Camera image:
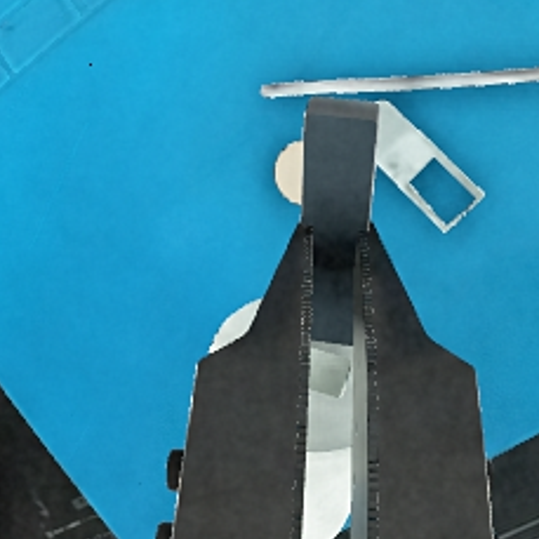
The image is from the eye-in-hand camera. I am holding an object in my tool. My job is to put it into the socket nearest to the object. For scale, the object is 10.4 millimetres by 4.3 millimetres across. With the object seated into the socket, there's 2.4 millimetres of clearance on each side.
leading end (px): (327,334)
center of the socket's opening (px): (307,367)
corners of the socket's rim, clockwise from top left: (273,336), (352,360), (342,399), (260,374)
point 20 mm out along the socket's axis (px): (326,294)
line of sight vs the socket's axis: 37°
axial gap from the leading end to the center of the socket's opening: 6.0 mm
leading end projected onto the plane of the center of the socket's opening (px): (321,354)
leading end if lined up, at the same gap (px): (312,347)
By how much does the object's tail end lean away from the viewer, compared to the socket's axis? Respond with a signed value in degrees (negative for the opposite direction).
-3
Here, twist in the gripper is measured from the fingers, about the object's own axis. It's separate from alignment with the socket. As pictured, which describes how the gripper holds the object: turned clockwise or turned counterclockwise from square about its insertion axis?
It's held turned clockwise from square.
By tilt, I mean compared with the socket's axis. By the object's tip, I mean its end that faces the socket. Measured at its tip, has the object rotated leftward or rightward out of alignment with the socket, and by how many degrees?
Rightward, 7°
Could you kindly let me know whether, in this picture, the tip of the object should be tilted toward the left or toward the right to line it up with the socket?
The tip should be tilted toward the left.
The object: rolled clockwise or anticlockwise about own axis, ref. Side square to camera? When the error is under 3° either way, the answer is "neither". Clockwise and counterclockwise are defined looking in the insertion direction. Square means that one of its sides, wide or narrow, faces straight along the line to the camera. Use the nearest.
clockwise
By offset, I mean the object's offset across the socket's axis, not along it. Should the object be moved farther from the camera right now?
No
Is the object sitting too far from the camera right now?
Yes
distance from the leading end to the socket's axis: 4.1 mm
